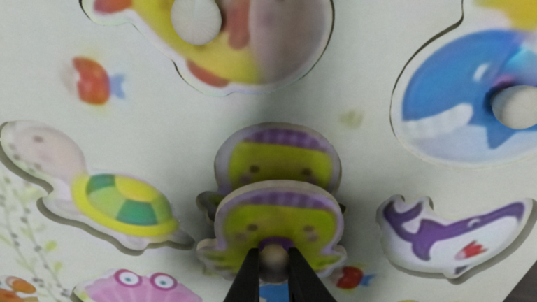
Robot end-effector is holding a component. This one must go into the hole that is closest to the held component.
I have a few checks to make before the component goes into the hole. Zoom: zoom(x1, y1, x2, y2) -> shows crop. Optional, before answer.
zoom(80, 2, 380, 302)
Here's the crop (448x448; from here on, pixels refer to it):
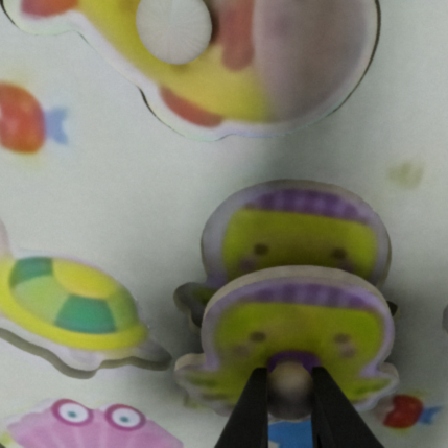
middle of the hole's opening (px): [291, 289]
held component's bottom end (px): [291, 354]
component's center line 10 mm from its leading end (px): [293, 388]
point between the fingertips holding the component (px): [289, 385]
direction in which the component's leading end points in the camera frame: [-0.03, -0.57, 0.82]
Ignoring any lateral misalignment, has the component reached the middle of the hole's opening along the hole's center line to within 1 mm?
no
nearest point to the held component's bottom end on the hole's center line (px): [292, 312]
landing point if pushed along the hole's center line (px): [290, 329]
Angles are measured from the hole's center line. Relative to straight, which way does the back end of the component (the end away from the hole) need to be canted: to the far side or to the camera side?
Camera side
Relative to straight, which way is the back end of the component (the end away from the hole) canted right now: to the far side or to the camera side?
Far side
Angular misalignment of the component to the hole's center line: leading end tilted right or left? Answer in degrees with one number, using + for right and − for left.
-1
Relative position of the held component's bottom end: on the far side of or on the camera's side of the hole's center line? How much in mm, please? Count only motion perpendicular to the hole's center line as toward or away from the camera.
14.0 mm to the far side
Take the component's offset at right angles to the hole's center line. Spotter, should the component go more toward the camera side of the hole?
Yes
